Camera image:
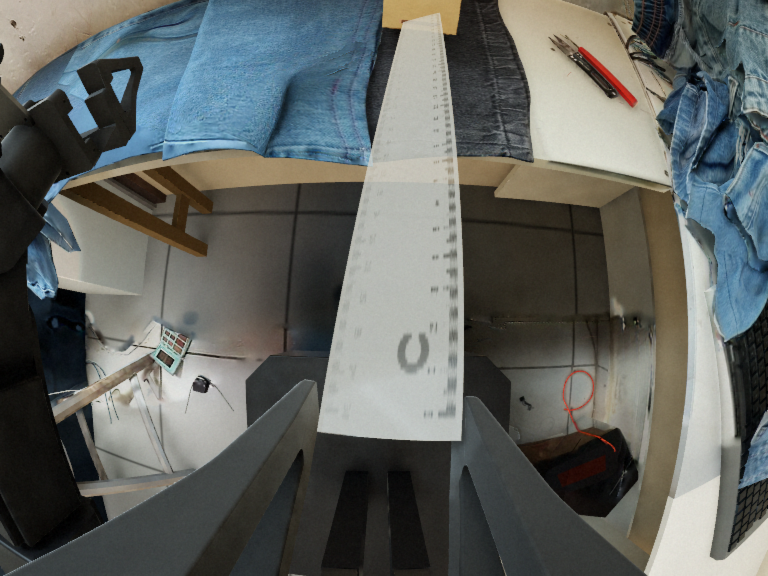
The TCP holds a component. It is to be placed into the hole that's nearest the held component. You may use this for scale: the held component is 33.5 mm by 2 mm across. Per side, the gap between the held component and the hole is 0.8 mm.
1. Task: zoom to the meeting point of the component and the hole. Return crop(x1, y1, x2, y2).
crop(380, 0, 480, 100)
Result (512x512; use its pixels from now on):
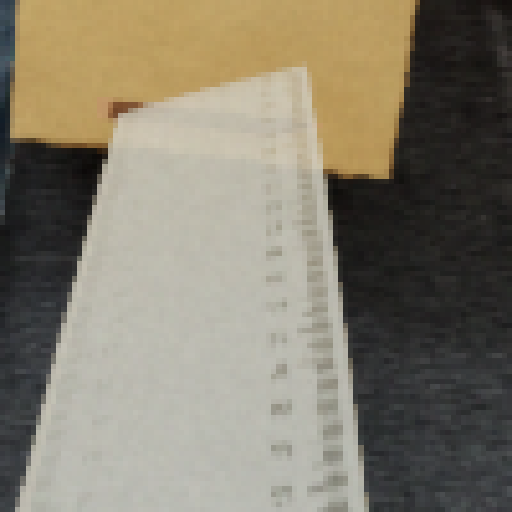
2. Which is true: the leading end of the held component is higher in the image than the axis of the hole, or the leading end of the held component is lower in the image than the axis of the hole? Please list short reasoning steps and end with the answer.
Leading end at (213, 93), hole at (209, 119)
Gap along the axis ≈ 6.1 mm
Pushed straight in, it lands at (212, 88)
Its miss has a component of 31.2 px up in the image
Scale that way ≈ 5.13 px/mm
Offset = 31.2 / 5.13 = 6.1 mm
=> higher
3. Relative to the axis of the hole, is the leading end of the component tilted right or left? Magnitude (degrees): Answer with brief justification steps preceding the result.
Leading end at (213, 93)
50 mm back along its center line: (208, 164)
If it were straight, that would be at (220, 137)
The difference has a component of 11.0 px left
At about 6.88 px/mm, that's 11.0 / 6.88 = 1.6 mm
Its tail end leans asin(1.6 / 50) = 2° that way, so its leading end points right
=> right, 2°
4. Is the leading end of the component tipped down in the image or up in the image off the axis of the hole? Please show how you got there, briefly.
Leading end at (213, 93)
50 mm back along its center line: (208, 164)
If it were straight, that would be at (220, 137)
The difference has a component of 28.2 px down in the image
At about 6.13 px/mm, that's 28.2 / 6.13 = 4.6 mm
Its tail end leans asin(4.6 / 50) = 5° that way, so its leading end points up in the image
=> up
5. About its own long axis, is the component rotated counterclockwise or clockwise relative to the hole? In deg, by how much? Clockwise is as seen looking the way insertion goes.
counterclockwise, 24°
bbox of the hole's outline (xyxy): [108, 101, 311, 135]
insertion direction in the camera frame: [0.07, -0.81, 0.59]
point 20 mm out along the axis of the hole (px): (212, 136)
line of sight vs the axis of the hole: 9°
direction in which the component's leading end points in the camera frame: [0.10, -0.86, 0.51]
